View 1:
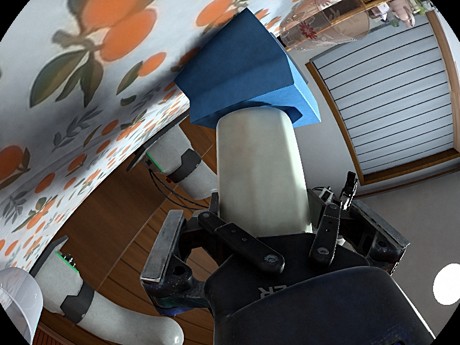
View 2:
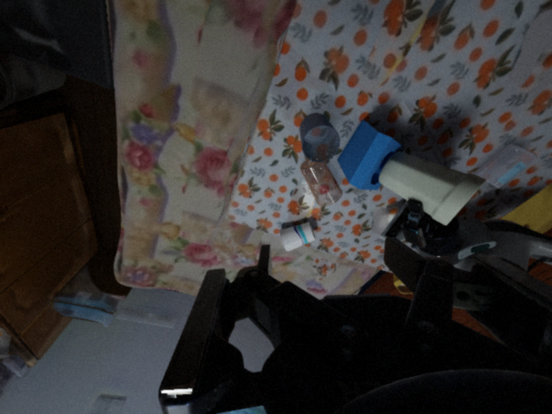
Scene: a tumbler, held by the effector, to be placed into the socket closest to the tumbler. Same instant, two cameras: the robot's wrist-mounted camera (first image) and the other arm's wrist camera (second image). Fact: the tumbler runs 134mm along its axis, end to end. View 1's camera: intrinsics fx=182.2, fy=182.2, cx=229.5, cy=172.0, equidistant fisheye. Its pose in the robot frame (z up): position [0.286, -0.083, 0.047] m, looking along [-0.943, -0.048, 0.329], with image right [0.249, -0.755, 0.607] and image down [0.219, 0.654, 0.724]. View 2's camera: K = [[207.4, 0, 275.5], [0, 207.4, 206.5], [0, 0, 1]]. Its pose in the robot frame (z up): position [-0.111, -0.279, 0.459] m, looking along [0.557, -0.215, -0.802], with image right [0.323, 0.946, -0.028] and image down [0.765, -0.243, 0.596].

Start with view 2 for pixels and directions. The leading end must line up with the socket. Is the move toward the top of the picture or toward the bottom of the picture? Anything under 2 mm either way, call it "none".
down

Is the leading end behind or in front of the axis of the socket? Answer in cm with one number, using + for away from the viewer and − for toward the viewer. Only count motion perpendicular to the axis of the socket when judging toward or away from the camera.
1.73

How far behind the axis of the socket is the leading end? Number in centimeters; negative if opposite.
1.73
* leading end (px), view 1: [252, 120]
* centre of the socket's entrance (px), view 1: [266, 120]
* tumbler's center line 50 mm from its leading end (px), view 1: [259, 174]
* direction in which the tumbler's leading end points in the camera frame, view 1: [-0.10, -0.99, 0.07]
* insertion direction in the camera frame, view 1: [-0.09, -0.99, 0.07]
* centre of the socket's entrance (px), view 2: [382, 168]
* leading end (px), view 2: [388, 167]
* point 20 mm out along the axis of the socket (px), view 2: [392, 173]
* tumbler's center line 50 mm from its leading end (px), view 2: [413, 179]
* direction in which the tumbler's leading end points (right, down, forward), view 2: [-0.62, -0.55, 0.56]
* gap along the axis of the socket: 0.26 cm
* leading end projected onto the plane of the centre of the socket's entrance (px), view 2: [387, 166]
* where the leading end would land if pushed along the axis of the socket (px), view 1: [251, 117]
